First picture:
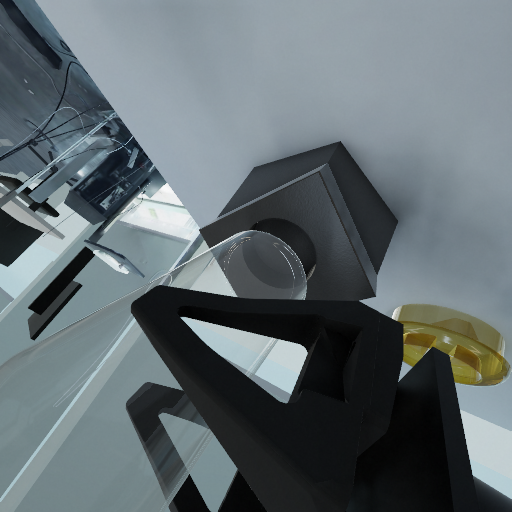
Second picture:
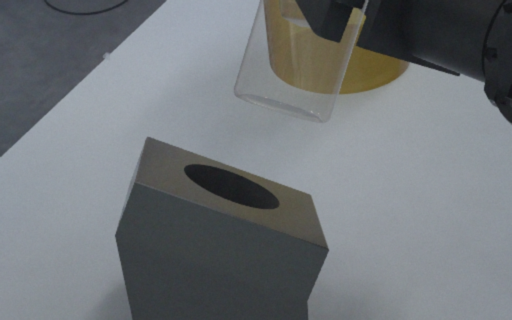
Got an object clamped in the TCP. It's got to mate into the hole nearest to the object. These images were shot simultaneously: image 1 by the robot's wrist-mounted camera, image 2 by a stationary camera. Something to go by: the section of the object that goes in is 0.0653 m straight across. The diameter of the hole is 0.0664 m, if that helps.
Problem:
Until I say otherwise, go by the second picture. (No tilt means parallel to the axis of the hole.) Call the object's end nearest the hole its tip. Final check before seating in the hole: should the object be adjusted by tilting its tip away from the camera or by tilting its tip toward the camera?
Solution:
It should be adjusted by tilting its tip 5.1° away from the camera.
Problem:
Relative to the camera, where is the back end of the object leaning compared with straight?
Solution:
Away from the camera
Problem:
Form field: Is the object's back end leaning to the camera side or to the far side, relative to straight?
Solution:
The back end leans 5.1° to the far side.
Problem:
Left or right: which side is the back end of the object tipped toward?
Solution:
Left
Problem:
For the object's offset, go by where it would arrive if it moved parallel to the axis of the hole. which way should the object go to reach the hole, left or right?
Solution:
left
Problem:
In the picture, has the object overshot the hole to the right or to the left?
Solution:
It has overshot to the right.
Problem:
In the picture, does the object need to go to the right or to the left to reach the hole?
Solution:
It needs to go to the left.
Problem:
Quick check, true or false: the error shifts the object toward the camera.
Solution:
False
